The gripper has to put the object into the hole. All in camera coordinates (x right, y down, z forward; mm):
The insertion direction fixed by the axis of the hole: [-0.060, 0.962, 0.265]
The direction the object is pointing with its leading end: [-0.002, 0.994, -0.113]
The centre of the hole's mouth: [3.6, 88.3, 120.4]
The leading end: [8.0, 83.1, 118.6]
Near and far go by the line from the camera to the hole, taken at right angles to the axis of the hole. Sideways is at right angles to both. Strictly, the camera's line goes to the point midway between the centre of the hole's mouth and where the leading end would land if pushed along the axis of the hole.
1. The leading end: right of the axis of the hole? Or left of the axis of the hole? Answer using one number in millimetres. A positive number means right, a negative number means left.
+4

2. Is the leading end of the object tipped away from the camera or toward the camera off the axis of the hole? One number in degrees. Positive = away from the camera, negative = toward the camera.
-21

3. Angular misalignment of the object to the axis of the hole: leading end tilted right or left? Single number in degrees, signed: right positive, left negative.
+6
